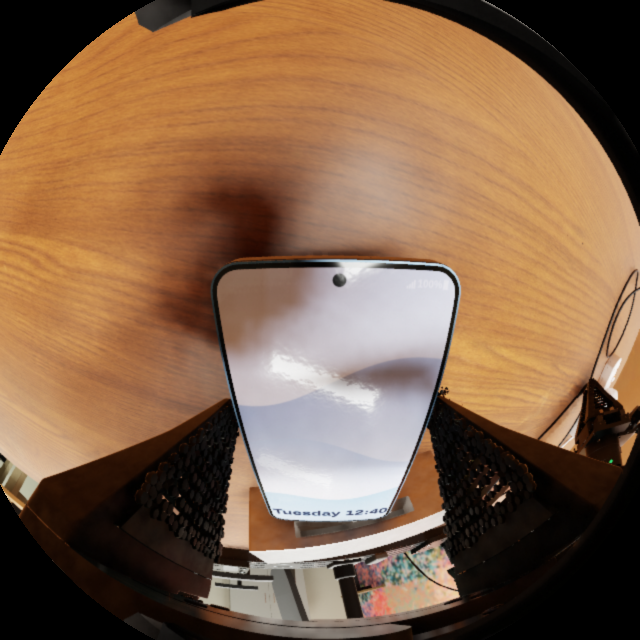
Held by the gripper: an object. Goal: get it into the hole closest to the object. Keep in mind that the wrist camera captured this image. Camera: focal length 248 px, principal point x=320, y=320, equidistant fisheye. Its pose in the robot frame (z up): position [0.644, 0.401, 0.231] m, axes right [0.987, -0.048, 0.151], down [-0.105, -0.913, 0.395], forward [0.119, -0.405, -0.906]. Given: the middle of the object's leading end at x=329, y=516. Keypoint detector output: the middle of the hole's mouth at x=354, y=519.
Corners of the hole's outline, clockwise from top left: x=293, y=521, x=408, y=495, x=414, y=510, x=295, y=537
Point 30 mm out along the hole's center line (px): x=355, y=503
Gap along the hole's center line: 0.0044 m
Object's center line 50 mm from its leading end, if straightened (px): x=321, y=485
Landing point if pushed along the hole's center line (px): x=329, y=518
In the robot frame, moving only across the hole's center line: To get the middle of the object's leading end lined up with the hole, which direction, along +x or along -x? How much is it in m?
+x, 0.0164 m
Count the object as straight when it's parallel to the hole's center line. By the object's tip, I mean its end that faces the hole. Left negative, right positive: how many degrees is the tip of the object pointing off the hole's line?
-6°
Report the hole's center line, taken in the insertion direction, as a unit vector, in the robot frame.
[0.05, -1.00, 0.00]
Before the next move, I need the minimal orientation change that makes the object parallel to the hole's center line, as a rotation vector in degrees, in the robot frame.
[2, 0, 6]
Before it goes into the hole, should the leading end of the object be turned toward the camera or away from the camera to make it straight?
away
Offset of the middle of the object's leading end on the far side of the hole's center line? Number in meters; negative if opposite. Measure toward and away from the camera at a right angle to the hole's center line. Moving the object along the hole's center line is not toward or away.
0.0025
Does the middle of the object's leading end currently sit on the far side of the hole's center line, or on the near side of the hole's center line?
Far side
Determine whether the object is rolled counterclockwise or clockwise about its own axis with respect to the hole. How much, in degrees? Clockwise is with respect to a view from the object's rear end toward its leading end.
Clockwise, 9 degrees
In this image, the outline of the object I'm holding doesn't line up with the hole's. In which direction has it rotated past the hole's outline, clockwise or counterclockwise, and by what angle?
Clockwise, 9°.
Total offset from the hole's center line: 0.0169 m
